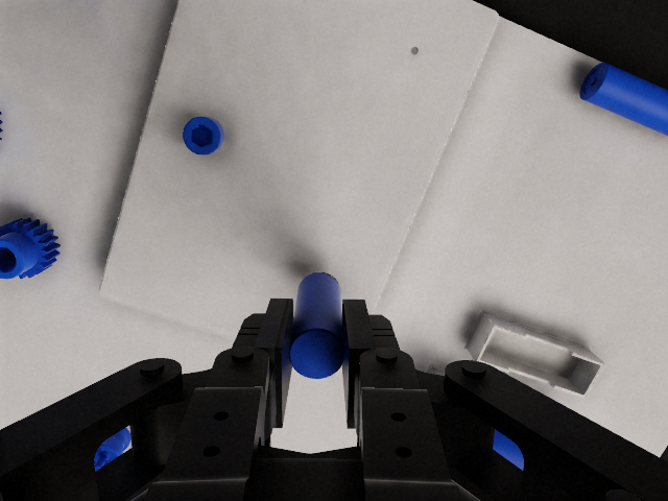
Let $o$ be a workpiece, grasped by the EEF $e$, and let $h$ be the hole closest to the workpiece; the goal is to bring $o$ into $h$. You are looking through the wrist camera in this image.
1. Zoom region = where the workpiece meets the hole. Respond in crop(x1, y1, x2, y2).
crop(240, 220, 400, 380)
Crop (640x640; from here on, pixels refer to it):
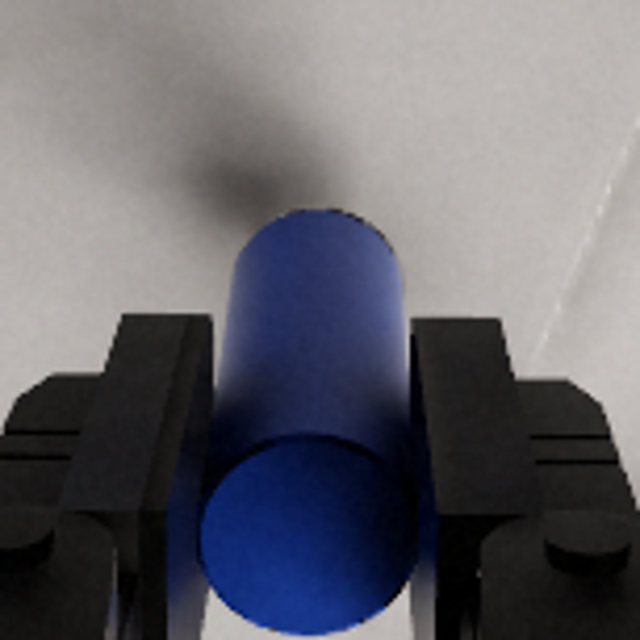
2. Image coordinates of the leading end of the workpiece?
(316, 289)
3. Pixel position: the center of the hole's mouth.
(318, 288)
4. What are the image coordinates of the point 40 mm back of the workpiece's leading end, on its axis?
(309, 481)
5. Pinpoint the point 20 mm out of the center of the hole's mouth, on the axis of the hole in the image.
(323, 368)
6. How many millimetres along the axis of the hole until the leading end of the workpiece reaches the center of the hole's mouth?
10 mm
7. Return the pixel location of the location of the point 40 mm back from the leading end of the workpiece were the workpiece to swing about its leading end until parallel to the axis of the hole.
(326, 480)
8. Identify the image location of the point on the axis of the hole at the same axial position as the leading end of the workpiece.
(321, 327)
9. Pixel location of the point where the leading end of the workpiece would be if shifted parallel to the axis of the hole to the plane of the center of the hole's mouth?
(314, 251)
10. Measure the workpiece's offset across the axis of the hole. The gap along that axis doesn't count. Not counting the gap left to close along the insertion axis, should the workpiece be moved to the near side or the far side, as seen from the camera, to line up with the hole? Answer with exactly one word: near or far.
far
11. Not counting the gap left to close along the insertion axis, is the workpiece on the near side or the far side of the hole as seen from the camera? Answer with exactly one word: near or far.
near
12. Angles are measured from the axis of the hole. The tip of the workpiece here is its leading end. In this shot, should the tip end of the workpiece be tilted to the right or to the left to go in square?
It should be tilted to the left.
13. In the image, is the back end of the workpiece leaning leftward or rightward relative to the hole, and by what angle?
Leftward, 1.8°
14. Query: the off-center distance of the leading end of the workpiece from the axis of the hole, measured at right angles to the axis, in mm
4 mm
